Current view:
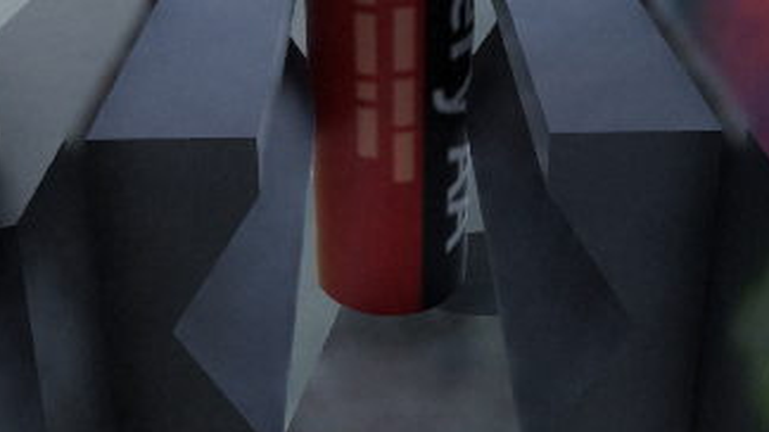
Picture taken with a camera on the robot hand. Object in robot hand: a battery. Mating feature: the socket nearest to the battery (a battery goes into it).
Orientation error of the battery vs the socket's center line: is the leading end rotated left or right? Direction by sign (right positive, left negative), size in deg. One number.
-5
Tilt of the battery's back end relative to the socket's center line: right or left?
right
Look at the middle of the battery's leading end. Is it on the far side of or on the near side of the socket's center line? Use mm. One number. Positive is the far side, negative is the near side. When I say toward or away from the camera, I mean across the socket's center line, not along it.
-5.3
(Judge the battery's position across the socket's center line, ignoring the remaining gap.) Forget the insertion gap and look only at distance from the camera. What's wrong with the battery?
Too close to the camera.
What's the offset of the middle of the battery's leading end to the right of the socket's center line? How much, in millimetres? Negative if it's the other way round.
-10.4
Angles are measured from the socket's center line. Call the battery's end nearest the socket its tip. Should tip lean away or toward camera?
toward
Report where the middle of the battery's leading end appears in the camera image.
(390, 288)
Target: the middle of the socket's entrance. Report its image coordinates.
(496, 270)
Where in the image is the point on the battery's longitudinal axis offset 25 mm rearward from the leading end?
(389, 40)
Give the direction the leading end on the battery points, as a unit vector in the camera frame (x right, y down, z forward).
[0.02, 0.81, 0.58]
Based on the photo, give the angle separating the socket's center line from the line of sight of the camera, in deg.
63°
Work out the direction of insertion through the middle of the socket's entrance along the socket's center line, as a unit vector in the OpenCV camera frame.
[0.09, 0.87, 0.49]
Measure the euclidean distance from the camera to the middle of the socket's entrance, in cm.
13.5 cm
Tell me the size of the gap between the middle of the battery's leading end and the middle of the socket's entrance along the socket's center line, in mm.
1.6 mm
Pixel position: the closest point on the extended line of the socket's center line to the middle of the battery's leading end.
(496, 255)
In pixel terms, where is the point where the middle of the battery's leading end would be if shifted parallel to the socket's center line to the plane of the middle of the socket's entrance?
(392, 302)
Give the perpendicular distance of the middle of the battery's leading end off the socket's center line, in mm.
11.6 mm
